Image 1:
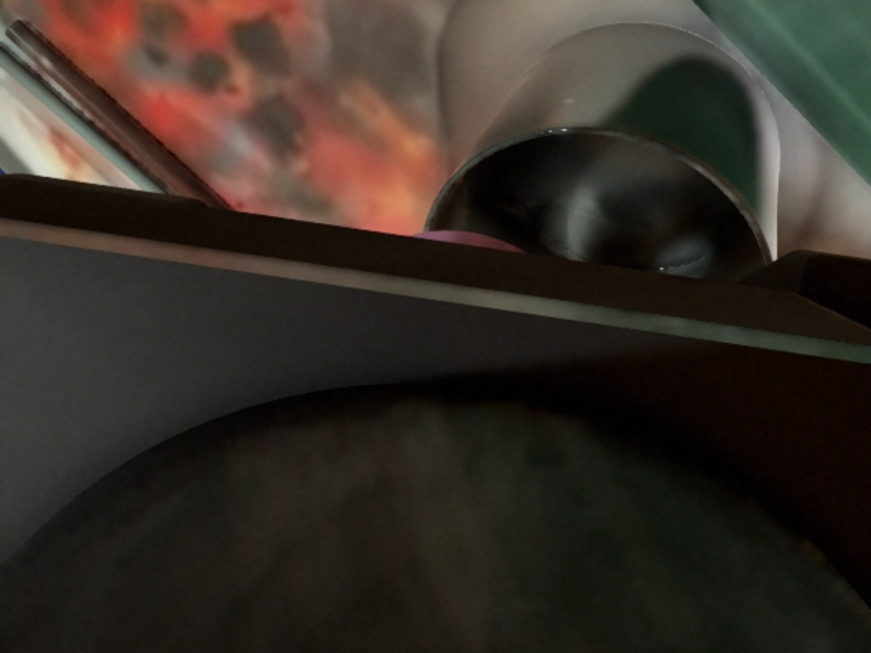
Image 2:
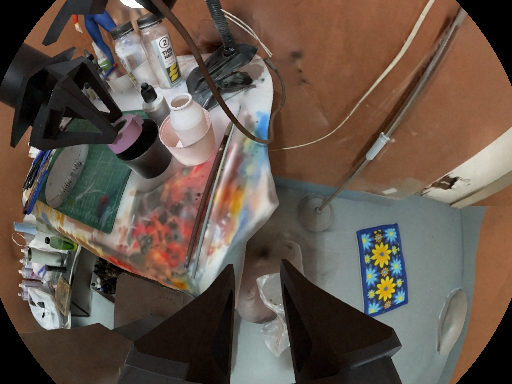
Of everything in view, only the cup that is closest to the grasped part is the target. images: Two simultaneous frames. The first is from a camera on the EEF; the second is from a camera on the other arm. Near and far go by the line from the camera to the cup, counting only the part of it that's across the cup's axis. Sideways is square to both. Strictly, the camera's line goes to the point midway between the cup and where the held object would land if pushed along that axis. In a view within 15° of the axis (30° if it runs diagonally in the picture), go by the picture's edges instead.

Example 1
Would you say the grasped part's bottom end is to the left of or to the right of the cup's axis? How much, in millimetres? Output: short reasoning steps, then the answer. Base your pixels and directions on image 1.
Leading end at [458, 338], cup at [588, 291]
Gap along the axis ≈ 21.7 mm
Pushed straight in, it lands at [492, 268]
Its miss has a component of 97.5 px to the left
Scale that way ≈ 5.45 px/mm
Offset = 97.5 / 5.45 = 17.9 mm
So: 17.9 mm left

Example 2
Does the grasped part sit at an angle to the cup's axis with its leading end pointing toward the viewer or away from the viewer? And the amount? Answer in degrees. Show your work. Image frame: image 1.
If it were straight, the grasped part would be seen about 42° from end-on
It's seen about 34° from end-on
Its back end leans 42 - 34 = 8° toward the viewer, so its leading end points away from the viewer
So: 8 degrees away
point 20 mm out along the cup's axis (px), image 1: [565, 358]
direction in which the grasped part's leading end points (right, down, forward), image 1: [0.09, -0.55, 0.83]
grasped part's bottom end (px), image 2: [127, 138]
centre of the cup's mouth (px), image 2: [135, 138]
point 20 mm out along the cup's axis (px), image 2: [127, 128]
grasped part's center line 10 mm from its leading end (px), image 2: [122, 132]
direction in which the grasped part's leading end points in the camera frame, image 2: [0.19, 0.49, 0.85]
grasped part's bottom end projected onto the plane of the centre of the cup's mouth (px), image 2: [136, 149]

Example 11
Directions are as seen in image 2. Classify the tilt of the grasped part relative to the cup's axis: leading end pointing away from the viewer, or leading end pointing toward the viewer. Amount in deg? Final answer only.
14 degrees toward

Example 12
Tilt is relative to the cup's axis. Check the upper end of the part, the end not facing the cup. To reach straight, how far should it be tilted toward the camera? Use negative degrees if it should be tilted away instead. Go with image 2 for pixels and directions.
14°

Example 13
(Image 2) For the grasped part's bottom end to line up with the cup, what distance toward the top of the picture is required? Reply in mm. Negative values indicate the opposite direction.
7.1

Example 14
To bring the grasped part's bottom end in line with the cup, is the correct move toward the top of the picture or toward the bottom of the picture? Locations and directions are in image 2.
up
